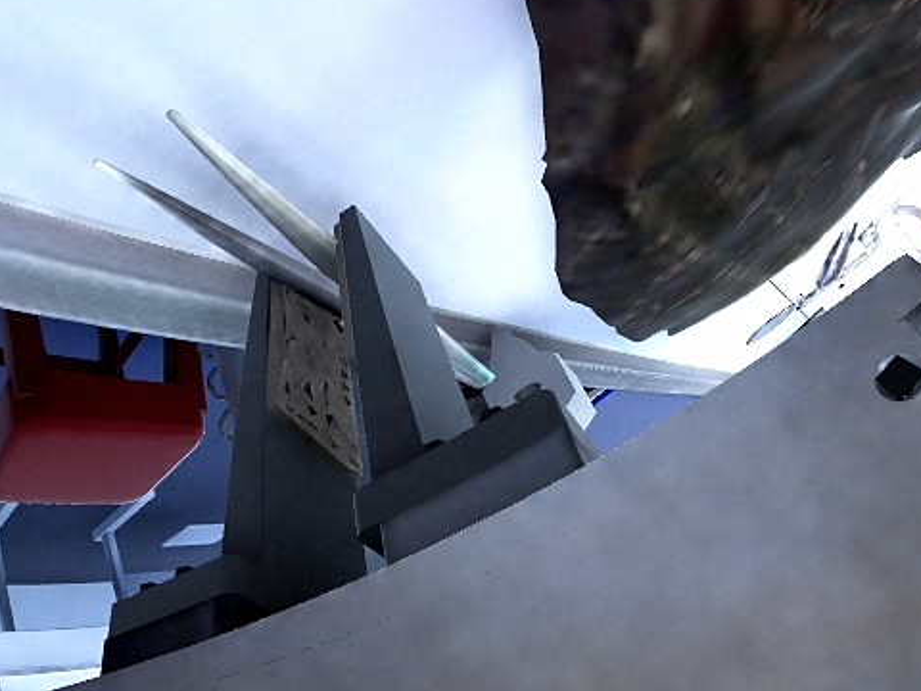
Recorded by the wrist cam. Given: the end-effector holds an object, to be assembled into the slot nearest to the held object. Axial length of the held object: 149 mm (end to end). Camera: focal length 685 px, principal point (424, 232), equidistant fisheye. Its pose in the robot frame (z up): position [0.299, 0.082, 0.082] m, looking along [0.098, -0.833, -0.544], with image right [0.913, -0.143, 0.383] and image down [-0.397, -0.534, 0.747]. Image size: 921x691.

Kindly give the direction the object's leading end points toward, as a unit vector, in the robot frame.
[0.31, -0.95, 0.06]
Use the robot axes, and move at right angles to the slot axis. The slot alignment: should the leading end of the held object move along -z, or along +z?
+z
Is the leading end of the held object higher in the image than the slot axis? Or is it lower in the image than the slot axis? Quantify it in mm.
0.9 mm lower
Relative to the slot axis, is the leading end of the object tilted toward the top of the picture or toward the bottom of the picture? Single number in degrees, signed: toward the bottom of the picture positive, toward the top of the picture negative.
2
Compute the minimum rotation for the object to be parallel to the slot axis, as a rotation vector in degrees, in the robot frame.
[4, 1, -2]
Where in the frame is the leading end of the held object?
(485, 382)
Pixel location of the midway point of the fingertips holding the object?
(339, 279)
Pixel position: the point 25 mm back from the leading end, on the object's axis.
(453, 361)
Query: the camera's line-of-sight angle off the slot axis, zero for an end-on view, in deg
19
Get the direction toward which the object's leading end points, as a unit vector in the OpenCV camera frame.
[0.45, 0.43, 0.79]
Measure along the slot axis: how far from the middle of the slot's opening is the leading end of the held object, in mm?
24.3 mm
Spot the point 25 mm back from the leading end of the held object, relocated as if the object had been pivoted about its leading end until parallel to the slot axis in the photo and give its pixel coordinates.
(458, 364)
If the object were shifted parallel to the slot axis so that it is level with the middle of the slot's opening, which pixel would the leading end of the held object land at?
(506, 396)
